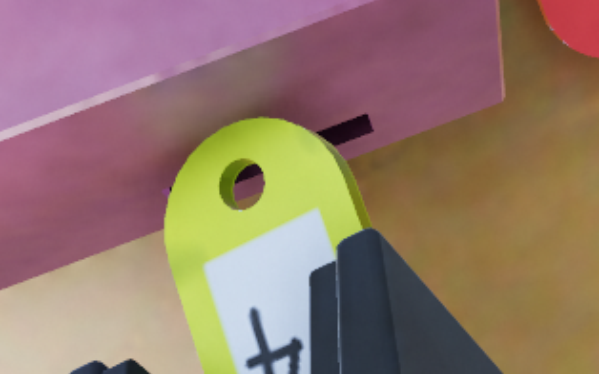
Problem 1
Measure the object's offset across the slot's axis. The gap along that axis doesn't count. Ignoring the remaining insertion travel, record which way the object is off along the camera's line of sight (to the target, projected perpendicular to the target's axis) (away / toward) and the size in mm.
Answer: Toward, 11.8 mm

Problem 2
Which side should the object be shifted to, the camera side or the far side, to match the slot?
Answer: The far side, 11.8 mm.

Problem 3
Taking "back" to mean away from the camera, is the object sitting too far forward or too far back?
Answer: too far forward

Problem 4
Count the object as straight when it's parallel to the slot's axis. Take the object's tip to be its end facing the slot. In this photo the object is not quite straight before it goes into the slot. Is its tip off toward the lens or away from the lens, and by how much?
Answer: Toward the lens, 2°

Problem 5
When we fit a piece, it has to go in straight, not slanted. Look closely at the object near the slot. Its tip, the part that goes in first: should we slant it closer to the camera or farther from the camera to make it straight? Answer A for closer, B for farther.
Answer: B

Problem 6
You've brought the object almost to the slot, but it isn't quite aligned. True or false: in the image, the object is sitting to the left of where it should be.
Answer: True

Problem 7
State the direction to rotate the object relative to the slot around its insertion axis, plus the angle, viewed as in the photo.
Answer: clockwise, 19°

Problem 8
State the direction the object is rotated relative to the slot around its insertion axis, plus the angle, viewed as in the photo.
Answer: counterclockwise, 19°
